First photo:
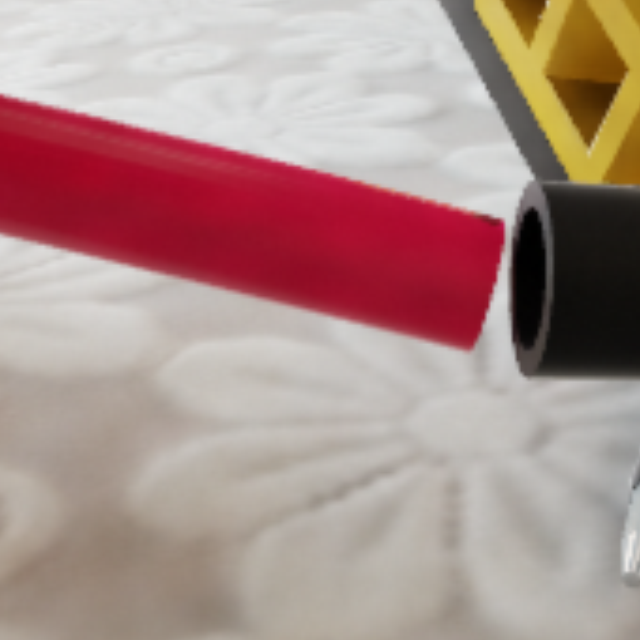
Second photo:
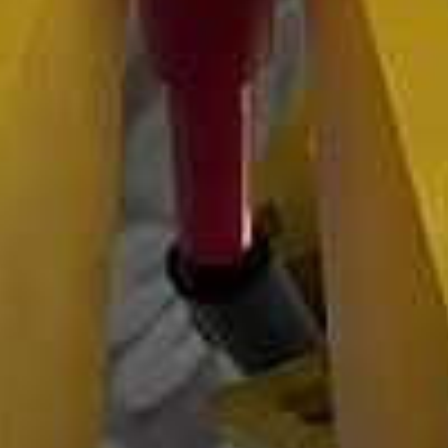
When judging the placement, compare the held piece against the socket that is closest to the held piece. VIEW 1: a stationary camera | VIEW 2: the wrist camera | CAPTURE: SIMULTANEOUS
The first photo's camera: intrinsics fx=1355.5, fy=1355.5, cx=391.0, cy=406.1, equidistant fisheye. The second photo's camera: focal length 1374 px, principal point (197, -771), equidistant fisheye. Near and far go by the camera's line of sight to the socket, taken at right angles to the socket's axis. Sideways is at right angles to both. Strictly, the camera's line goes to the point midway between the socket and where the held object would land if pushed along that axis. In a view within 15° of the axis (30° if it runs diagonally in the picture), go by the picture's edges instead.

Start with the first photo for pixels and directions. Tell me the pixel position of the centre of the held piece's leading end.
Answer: (486, 286)
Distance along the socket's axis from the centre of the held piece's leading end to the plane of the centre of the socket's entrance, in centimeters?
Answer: 0.2 cm
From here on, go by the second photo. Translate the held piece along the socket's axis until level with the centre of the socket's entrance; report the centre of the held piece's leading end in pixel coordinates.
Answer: (219, 241)
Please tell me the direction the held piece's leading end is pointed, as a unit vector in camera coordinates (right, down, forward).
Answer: [0.03, 0.93, 0.36]
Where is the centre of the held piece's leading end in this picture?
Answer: (214, 234)
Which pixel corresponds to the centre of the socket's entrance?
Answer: (218, 259)
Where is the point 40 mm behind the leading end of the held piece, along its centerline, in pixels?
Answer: (205, 9)
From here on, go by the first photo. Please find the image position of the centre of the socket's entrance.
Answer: (529, 279)
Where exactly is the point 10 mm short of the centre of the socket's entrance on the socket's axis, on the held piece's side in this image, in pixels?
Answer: (341, 272)
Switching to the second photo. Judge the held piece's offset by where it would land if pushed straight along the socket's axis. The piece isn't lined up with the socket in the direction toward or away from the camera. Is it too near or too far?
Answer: Too far
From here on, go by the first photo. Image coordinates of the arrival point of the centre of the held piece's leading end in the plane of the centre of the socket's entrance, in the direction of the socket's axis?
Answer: (520, 287)
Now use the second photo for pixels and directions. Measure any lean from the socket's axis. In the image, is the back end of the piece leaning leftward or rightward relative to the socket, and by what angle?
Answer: Rightward, 12°
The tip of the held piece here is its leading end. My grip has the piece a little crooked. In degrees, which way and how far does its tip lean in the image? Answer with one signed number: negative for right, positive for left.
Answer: 12°
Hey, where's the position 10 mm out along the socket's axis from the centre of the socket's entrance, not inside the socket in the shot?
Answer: (191, 218)
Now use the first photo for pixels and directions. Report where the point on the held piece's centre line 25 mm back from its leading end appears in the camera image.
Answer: (43, 176)
